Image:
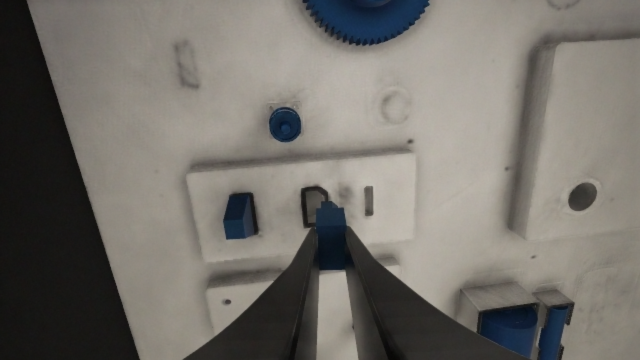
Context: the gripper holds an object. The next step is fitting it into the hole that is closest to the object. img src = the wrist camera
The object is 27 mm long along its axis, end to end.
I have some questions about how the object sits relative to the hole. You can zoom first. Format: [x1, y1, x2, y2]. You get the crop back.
[270, 150, 370, 250]
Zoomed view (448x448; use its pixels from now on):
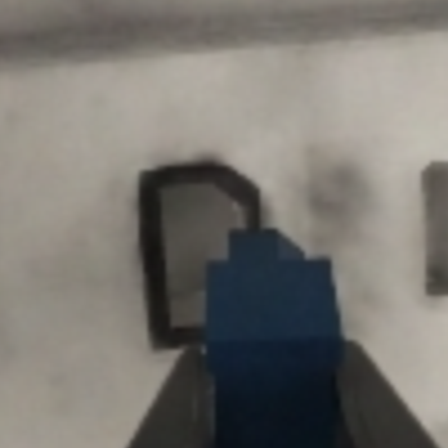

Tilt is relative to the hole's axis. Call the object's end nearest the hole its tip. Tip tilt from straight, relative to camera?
1.9° toward the camera.

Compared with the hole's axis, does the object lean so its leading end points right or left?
Right

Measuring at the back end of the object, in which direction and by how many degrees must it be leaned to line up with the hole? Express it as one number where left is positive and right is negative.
-7.6°

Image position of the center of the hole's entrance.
(205, 255)

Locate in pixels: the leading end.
(267, 298)

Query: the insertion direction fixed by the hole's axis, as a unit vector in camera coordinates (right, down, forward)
[-0.12, -0.30, 0.95]

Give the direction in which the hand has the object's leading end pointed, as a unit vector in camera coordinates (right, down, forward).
[0.00, -0.37, 0.93]

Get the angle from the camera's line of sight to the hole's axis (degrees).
23.4 degrees

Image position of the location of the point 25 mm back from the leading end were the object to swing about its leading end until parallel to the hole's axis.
(309, 413)

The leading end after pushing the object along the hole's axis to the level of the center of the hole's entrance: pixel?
(249, 248)
